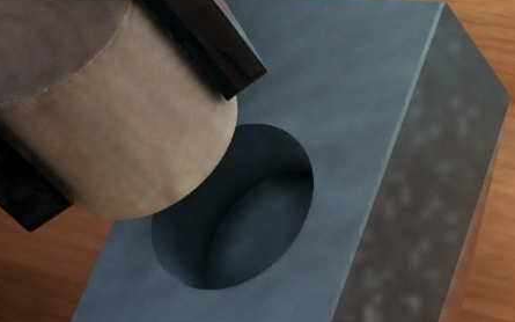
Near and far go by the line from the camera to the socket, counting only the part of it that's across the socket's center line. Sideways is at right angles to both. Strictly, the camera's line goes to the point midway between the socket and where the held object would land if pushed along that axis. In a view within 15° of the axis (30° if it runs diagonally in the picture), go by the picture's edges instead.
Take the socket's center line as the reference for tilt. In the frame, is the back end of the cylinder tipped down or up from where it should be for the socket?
up
